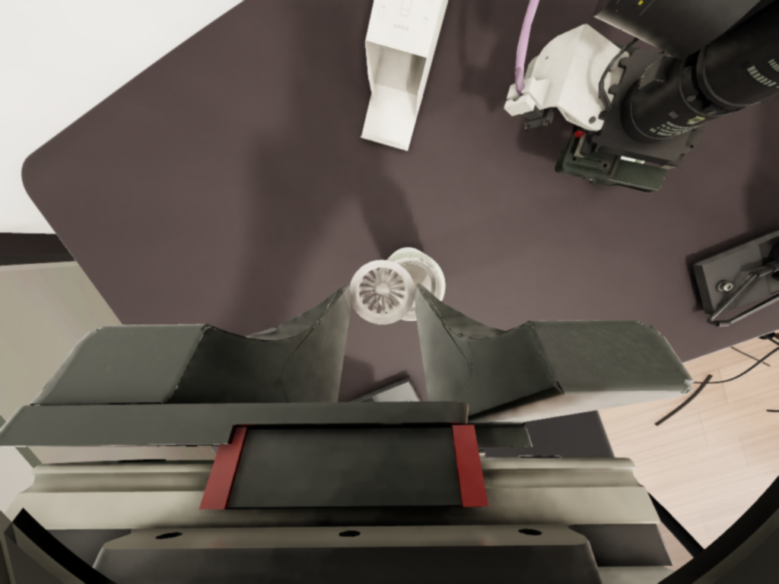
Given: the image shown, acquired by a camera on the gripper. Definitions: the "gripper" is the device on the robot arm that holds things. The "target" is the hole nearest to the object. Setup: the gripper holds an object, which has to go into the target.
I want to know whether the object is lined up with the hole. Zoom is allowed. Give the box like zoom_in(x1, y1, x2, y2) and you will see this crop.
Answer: zoom_in(310, 220, 480, 390)
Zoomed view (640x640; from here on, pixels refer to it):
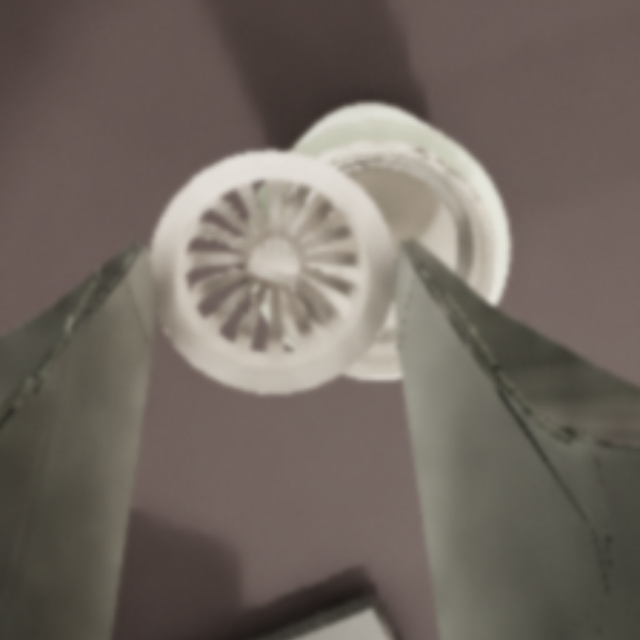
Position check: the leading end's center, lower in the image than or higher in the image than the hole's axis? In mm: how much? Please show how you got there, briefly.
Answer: Leading end at (275, 257), hole at (377, 267)
Gap along the axis ≈ 19.8 mm
Pushed straight in, it lands at (284, 239)
Its miss has a component of 26.5 px up in the image
Scale that way ≈ 4.66 px/mm
Offset = 26.5 / 4.66 = 5.7 mm
Answer: 5.7 mm higher
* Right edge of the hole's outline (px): (492, 268)
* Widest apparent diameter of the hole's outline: 227 px
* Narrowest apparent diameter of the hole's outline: 220 px
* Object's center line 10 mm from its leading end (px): (273, 268)
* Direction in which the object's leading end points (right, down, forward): [0.01, -0.20, 0.98]
